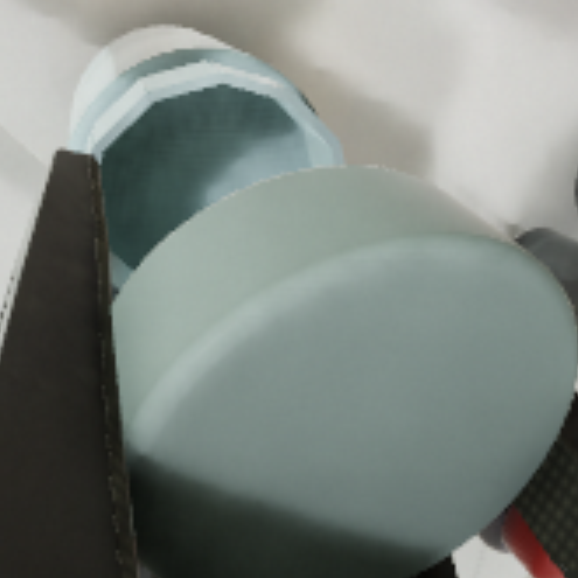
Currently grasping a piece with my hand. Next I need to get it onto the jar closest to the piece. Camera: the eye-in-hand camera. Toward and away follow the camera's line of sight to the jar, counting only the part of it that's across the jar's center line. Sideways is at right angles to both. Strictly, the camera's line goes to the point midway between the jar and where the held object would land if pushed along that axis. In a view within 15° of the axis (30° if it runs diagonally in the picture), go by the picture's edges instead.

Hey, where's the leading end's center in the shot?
[307, 359]

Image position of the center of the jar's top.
[218, 213]

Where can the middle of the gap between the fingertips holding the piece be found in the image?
[239, 212]

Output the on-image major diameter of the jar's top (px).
277 px

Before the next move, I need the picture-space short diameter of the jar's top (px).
258 px

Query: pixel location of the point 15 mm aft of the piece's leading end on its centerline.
[374, 460]

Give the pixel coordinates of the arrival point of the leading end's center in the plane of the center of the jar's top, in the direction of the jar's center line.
[246, 259]

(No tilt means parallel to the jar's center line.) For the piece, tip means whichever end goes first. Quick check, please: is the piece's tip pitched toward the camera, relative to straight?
Yes

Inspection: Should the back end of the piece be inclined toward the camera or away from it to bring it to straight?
The back end should be inclined 9.2° toward the camera.

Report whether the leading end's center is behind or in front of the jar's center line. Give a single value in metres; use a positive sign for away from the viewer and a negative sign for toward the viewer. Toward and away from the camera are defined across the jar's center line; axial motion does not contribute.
0.0075

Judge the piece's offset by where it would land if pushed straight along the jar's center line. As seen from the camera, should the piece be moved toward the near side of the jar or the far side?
near
